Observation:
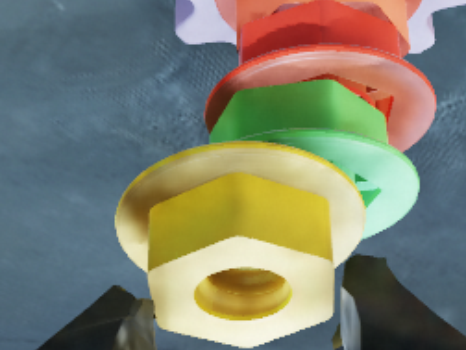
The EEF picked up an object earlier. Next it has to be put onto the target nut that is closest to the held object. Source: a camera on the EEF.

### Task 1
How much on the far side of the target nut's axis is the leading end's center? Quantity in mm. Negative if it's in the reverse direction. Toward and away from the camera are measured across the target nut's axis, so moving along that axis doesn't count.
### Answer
-3.8

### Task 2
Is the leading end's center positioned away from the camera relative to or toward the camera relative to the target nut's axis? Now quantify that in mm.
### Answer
toward, 3.8 mm

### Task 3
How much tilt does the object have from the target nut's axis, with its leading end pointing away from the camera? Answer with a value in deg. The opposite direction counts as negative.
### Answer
9

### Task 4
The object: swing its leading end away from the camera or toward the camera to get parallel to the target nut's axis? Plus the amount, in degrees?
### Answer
toward, 9°

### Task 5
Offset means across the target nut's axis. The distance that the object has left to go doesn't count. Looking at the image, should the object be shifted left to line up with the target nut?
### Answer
No

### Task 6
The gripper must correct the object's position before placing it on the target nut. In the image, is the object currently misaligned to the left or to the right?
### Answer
To the left

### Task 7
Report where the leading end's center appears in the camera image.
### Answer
[241, 217]

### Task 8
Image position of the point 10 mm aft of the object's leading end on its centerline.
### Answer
[242, 278]

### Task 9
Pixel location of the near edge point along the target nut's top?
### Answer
[301, 139]

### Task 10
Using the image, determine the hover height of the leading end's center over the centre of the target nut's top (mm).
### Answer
4.1 mm

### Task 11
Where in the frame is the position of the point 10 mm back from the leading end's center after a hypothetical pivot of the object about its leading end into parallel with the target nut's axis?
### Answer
[243, 284]

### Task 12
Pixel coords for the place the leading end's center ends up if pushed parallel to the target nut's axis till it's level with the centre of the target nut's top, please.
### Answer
[241, 191]

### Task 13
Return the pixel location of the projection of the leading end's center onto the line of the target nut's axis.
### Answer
[302, 227]

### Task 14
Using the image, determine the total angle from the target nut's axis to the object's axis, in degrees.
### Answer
9°
